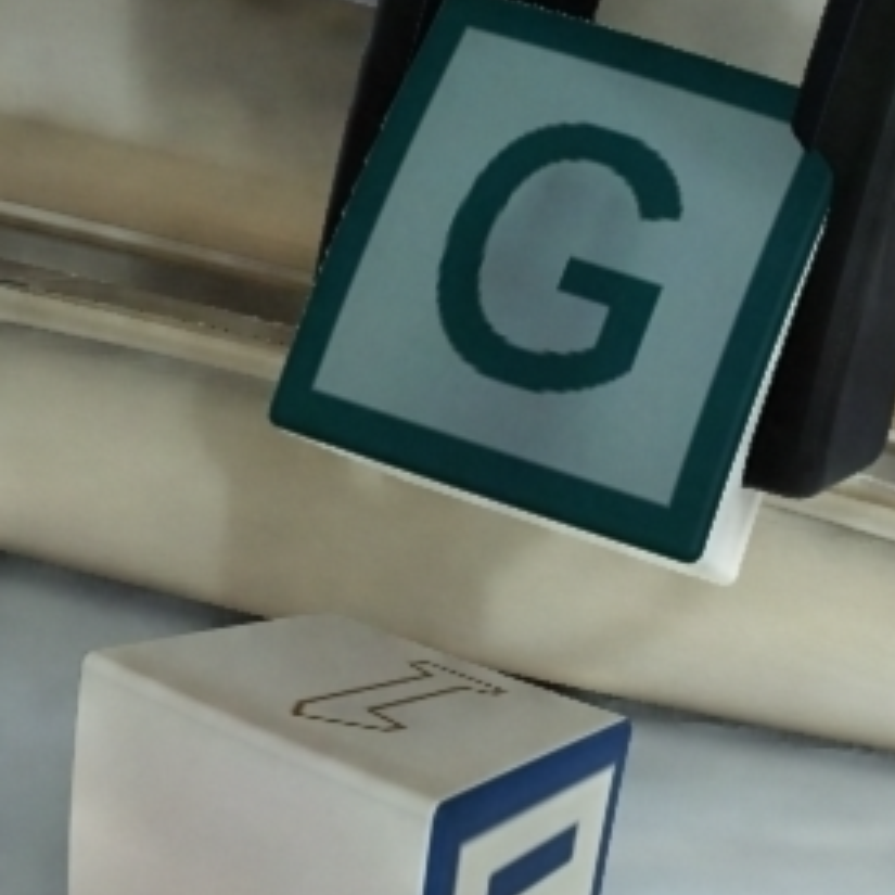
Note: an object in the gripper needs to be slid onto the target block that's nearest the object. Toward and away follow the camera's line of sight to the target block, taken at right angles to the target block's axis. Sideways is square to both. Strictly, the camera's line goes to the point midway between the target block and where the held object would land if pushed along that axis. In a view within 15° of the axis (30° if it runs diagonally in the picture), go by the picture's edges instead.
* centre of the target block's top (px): [371, 686]
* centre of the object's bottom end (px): [522, 516]
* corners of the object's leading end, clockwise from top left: [258, 422], [698, 569], [733, 589], [402, 479]
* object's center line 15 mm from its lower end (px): [594, 312]
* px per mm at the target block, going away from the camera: 4.1
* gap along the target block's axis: 13 mm
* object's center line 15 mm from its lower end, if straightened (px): [580, 304]
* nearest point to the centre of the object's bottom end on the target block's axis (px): [408, 496]
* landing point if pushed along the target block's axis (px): [483, 696]
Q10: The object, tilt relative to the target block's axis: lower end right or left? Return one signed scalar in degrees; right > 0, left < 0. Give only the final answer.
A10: -5
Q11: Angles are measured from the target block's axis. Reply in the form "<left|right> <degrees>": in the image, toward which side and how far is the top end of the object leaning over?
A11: right 5
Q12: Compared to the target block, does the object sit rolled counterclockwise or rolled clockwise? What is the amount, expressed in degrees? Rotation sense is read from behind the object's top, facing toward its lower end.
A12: 12° counterclockwise
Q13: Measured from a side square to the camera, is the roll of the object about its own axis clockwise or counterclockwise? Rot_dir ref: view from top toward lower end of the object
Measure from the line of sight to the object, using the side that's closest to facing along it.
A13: clockwise
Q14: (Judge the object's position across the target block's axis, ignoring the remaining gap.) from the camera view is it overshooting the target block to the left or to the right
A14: to the right
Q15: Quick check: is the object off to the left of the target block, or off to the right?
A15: It's off to the right.
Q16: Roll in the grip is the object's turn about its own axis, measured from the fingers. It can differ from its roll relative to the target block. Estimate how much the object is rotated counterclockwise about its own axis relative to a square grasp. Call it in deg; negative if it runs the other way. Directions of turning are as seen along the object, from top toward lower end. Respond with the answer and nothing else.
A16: 13
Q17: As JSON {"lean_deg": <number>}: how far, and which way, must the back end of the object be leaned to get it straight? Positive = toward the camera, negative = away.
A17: {"lean_deg": 8}
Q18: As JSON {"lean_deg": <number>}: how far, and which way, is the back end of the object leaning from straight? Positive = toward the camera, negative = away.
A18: {"lean_deg": -8}
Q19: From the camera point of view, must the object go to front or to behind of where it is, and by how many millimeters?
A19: To front, 3 mm
